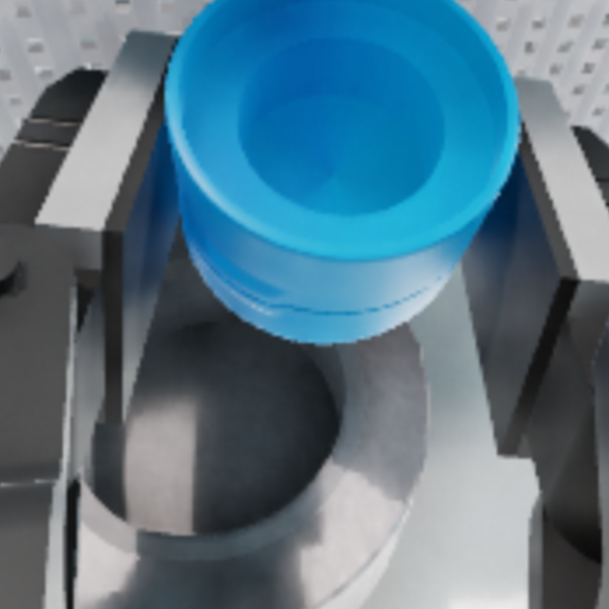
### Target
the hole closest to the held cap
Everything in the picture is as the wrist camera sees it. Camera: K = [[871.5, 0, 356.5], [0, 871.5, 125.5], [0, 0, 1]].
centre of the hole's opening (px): (209, 391)
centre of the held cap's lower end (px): (325, 211)
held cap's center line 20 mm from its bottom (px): (343, 118)
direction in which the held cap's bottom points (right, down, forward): [-0.12, 0.54, 0.84]
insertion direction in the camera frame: [-0.07, 0.64, 0.77]
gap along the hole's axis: 22.1 mm
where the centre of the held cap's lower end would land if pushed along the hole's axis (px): (319, 301)

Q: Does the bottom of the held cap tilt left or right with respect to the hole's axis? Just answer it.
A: left

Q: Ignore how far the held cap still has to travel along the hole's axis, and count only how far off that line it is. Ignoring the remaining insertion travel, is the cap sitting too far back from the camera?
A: Yes.

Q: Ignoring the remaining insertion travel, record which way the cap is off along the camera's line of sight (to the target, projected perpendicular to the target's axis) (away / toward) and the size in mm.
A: Away, 11.9 mm

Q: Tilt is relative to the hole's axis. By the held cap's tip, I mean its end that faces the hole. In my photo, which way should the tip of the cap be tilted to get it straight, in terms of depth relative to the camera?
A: Toward the camera

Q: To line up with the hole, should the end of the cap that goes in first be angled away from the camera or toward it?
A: toward
